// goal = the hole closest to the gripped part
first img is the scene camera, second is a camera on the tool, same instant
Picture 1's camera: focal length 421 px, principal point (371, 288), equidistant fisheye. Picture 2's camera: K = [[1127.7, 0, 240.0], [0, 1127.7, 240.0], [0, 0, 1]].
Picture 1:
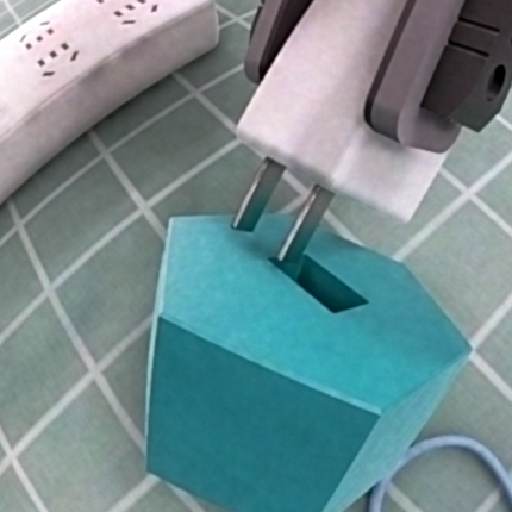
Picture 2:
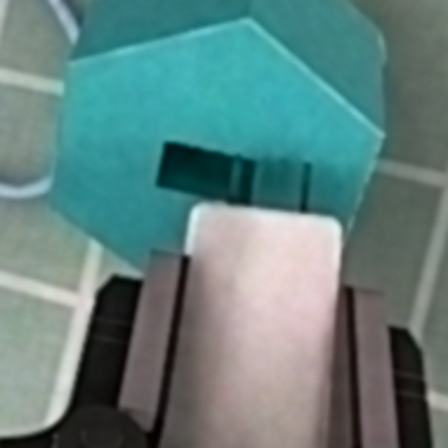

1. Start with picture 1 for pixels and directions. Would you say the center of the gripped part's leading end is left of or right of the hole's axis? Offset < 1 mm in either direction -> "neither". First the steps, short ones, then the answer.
Leading end at (262, 245), hole at (317, 280)
Gap along the axis ≈ 2.1 mm
Pushed straight in, it lands at (259, 255)
Its miss has a component of 63.0 px left
Scale that way ≈ 5.16 px/mm
Offset = 63.0 / 5.16 = 12.2 mm
So: left
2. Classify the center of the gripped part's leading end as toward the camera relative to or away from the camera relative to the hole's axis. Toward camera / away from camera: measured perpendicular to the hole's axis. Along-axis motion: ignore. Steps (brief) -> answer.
Picture 1: leading end at (262, 245), hole at (317, 280)
Picture 2: leading end at (272, 168), hole at (209, 174)
Let g be the gap along the axis, d the offset away from picture 1's camera, and s the offset to the right in picture 1
s ≈ -12.2 mm
In picture 1 it looks 2.4 mm out along the axis: 0.9 g + 0.44 d + 0.04 s = 2.4
In picture 2 it looks 11.2 mm across the axis (right is positive): 0.58 d - 0.81 s = 11.2
Solving: g = 2.1 mm, d = 2.3 mm
So: away
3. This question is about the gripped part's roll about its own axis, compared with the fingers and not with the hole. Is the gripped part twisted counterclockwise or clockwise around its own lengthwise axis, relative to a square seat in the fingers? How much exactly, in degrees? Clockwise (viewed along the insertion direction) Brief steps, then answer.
Across its leading end, its midline runs from (238, 228) to (289, 263)
Square in the fingers, that would run from (241, 229) to (286, 263)
So it's rolled about 7° counterclockwise
So: counterclockwise, 7°
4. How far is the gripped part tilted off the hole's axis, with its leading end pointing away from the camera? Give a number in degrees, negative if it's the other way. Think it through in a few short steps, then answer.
If it were straight, the gripped part would be seen about 66° from end-on
It's seen about 77° from end-on
Its tail end leans 77 - 66 = 11° away from the camera, so its leading end points toward the camera
So: -11
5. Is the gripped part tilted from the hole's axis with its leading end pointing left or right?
left
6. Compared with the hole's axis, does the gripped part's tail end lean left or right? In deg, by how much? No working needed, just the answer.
right, 8°
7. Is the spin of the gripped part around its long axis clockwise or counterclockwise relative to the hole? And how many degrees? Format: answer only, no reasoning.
counterclockwise, 8°
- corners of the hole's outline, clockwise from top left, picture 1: (265, 258), (305, 253), (370, 302), (333, 313)
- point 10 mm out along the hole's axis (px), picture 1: (335, 234)
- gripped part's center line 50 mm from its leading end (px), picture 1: (391, 22)
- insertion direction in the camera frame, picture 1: [-0.38, 0.83, 0.41]
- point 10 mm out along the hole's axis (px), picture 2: (203, 207)
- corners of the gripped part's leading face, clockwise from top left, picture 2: (234, 152), (312, 161), (308, 183), (232, 174)
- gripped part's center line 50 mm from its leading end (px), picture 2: (244, 411)
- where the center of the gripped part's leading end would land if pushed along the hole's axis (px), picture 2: (272, 161)
